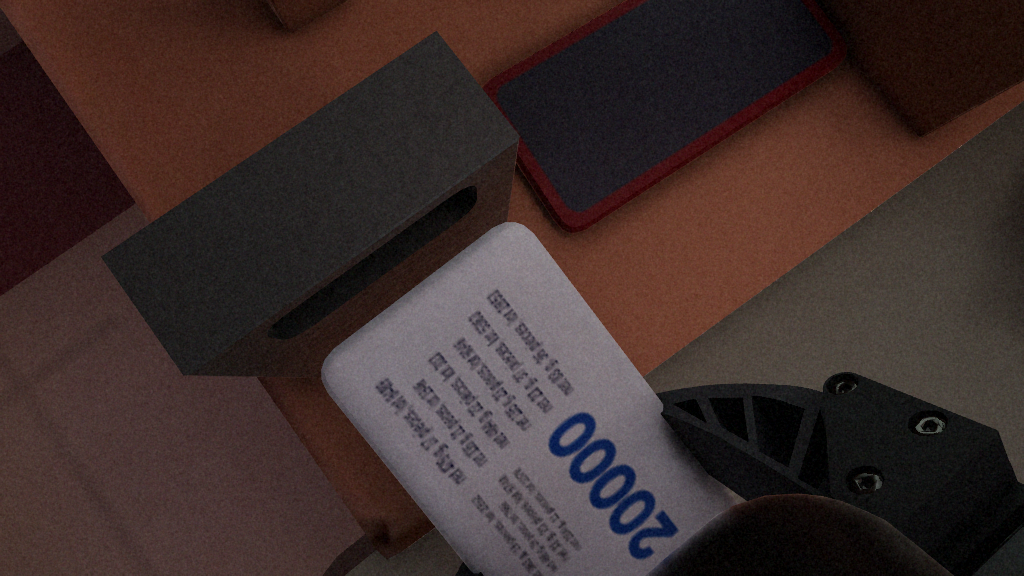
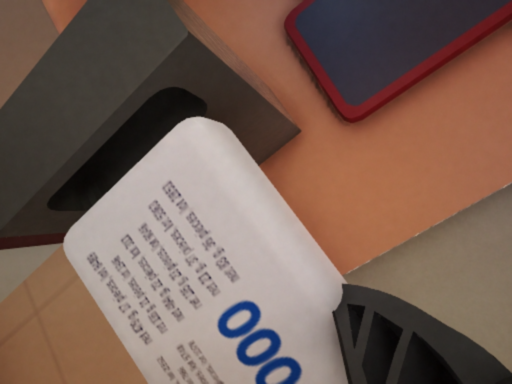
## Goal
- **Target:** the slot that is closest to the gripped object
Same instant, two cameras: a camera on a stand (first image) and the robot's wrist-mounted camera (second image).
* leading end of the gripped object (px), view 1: (414, 287)
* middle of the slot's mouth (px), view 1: (378, 264)
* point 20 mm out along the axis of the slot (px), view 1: (420, 320)
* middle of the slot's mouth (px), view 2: (128, 157)
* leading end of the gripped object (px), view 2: (137, 176)
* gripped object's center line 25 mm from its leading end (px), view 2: (180, 237)
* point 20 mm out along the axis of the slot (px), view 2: (152, 202)
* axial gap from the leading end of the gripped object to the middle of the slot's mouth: 12.7 mm
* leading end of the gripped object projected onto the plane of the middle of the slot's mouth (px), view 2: (121, 147)
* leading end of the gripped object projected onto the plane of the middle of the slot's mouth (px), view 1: (387, 250)
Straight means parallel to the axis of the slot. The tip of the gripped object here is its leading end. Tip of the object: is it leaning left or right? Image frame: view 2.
Left.
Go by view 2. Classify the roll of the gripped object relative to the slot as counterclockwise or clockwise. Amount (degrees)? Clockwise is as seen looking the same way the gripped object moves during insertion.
0.5° clockwise
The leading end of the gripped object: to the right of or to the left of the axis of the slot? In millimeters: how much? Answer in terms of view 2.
0.3 mm left
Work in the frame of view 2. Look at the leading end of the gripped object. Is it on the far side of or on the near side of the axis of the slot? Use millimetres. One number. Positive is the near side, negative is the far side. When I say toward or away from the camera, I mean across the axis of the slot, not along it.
+7.9
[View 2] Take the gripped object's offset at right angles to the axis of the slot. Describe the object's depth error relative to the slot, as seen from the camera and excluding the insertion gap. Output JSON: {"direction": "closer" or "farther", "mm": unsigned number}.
{"direction": "closer", "mm": 7.9}
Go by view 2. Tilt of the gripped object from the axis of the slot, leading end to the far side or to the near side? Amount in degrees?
6.9° to the near side
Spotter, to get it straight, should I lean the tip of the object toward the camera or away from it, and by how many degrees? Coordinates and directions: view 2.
Away from the camera, 6.9°
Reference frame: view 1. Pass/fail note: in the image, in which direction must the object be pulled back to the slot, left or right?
Left
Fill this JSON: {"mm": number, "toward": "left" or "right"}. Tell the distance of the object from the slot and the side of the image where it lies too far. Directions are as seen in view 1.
{"mm": 4.2, "toward": "right"}
